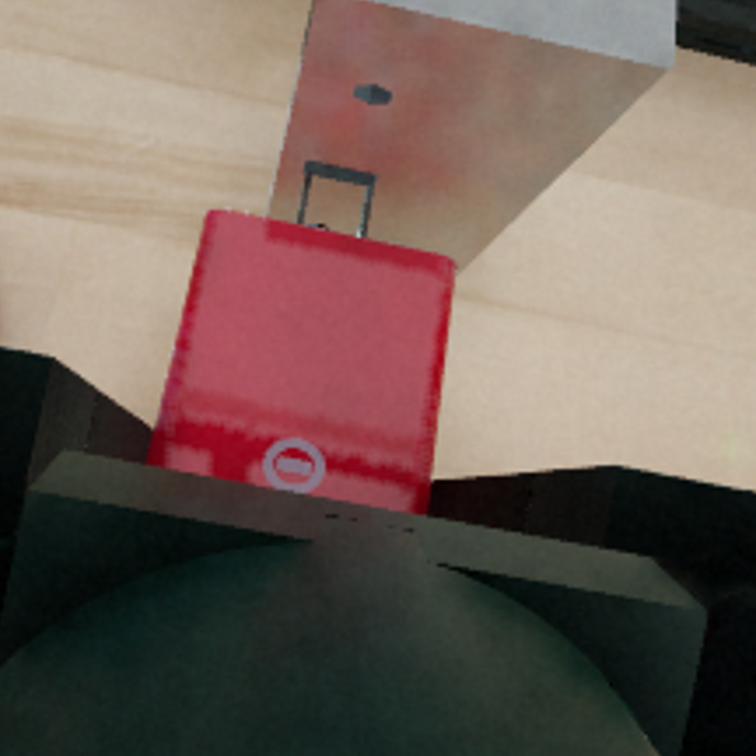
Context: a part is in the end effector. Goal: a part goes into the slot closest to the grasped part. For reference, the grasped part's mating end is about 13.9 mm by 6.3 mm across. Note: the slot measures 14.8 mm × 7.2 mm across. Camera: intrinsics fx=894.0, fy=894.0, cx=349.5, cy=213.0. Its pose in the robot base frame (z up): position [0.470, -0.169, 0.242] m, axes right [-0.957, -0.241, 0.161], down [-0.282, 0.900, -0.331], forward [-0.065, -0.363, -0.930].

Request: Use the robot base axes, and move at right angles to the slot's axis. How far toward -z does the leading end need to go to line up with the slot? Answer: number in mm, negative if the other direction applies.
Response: -3
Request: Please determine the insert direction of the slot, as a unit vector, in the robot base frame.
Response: [0.09, -1.00, 0.00]
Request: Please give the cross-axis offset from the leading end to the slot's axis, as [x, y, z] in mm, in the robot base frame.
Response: [0.2, 0.0, 3.0]
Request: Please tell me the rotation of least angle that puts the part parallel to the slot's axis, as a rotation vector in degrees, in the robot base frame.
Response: [-2, 0, 1]
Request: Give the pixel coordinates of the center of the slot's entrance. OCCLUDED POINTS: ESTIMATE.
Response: (340, 174)
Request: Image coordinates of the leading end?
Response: (339, 181)
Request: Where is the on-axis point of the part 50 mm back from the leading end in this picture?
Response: (294, 427)
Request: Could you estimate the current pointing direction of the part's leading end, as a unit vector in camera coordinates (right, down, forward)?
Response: [0.16, -0.91, 0.39]
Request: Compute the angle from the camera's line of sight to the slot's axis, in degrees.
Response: 67°
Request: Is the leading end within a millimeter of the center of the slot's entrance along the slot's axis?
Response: Yes
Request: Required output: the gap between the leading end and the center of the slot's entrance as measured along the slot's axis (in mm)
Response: 0 mm
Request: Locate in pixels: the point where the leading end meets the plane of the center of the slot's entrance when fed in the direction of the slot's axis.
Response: (339, 179)
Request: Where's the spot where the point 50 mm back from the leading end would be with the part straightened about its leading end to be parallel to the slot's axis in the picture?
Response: (296, 429)
